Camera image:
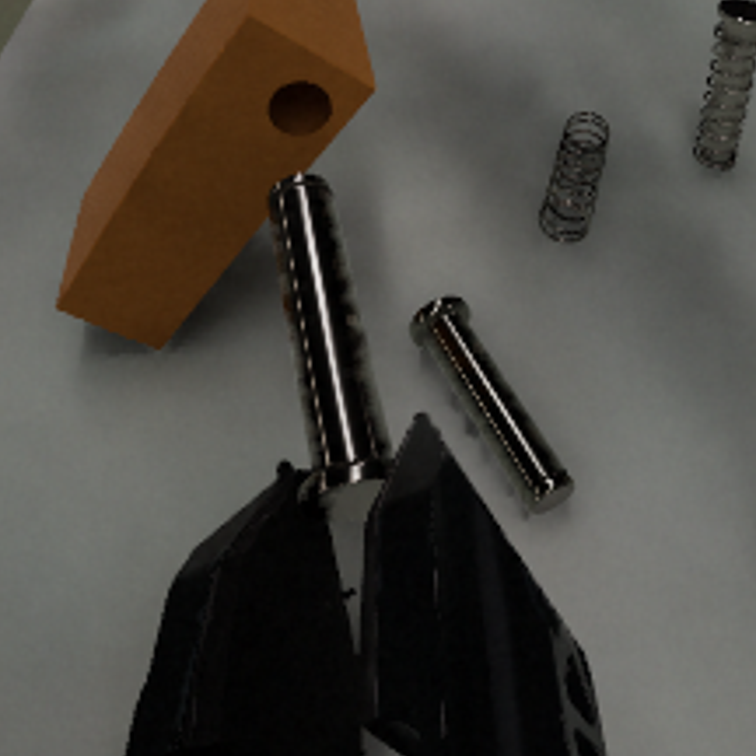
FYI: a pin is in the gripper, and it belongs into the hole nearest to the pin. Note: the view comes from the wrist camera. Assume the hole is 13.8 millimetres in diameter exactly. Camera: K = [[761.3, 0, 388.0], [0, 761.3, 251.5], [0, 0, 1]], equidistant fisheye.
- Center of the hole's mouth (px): [299, 109]
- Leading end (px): [299, 194]
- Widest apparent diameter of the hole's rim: 64 px
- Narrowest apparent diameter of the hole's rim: 54 px
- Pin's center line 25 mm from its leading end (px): [321, 308]
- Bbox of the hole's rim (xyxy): [267, 81, 331, 135]
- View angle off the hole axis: 32°
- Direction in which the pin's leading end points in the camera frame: [-0.21, -0.78, 0.59]
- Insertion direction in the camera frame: [-0.13, -0.68, 0.72]
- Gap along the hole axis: 31.9 mm
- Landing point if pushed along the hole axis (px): [293, 101]
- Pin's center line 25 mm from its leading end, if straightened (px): [306, 294]
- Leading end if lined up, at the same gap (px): [306, 202]
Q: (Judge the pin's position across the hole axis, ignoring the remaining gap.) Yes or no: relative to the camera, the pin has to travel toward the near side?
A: No
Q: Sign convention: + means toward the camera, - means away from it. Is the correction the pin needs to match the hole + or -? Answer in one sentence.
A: The correction is -.
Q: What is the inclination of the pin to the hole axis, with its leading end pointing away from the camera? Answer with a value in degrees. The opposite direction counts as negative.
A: -9
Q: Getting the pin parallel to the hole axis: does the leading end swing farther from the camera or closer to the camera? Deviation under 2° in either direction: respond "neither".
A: Farther
